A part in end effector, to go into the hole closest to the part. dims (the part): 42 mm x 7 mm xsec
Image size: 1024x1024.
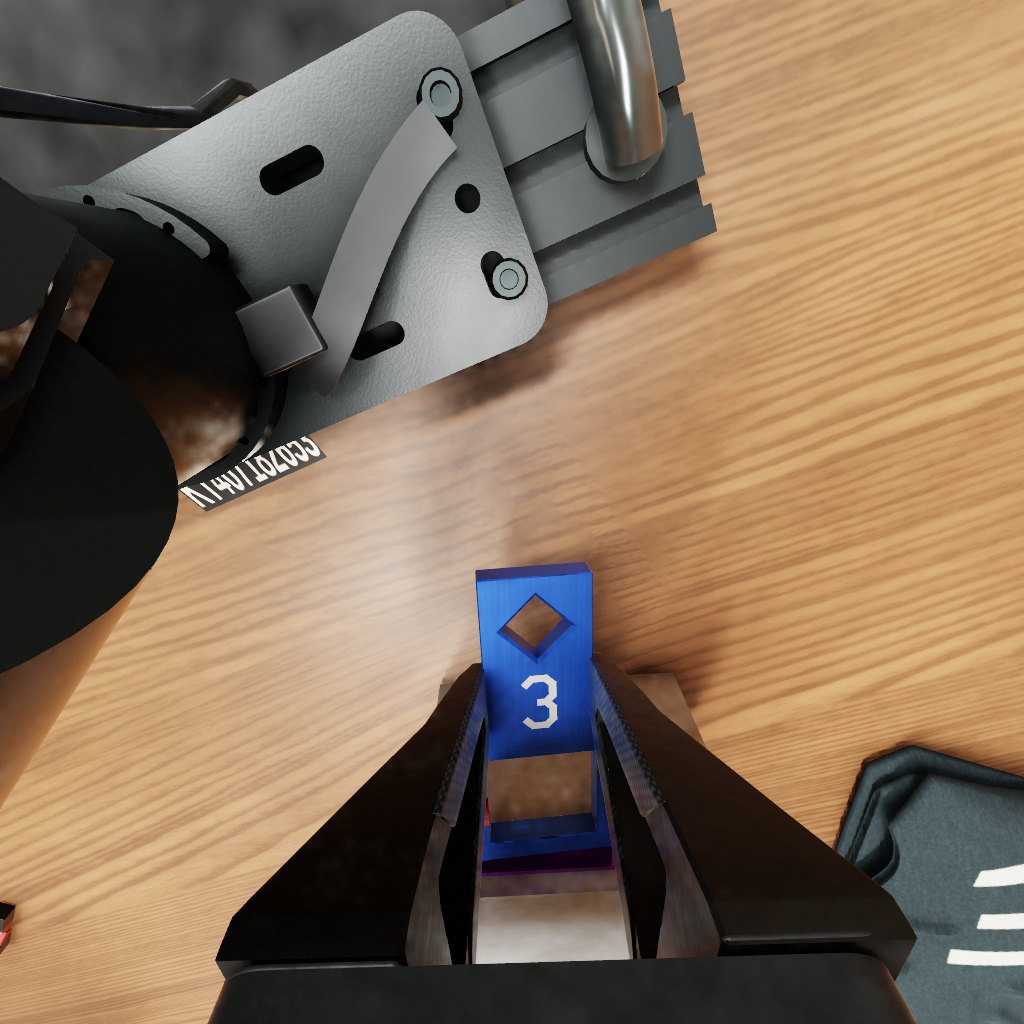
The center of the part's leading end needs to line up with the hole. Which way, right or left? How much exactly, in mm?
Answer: 0 mm
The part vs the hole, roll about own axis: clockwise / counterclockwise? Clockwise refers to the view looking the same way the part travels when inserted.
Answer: Counterclockwise
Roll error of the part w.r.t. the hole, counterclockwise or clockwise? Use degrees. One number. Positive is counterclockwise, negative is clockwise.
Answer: 4
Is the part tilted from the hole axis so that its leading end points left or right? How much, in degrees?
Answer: Right, 1 degree
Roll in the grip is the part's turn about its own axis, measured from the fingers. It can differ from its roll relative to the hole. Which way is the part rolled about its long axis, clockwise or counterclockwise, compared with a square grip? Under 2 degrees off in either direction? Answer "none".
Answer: Counterclockwise
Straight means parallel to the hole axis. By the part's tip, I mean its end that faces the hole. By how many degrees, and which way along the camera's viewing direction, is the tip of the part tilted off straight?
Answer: 8° toward the camera
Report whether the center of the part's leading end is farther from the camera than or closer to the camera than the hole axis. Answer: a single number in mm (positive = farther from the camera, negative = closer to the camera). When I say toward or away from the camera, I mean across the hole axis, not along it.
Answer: 1
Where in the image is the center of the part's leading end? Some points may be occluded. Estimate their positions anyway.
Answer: (543, 843)
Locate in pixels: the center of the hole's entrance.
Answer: (542, 855)
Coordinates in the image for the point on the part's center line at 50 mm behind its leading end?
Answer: (537, 697)
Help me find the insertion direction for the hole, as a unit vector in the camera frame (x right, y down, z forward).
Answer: [0.04, 0.91, 0.42]
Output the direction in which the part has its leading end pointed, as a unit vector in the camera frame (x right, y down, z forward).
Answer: [0.05, 0.96, 0.29]
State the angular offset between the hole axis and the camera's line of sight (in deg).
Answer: 31 degrees
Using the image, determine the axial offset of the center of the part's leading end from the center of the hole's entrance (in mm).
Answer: 5 mm
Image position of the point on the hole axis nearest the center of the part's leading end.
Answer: (542, 844)
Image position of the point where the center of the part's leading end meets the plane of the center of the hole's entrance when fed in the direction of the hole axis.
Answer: (543, 853)
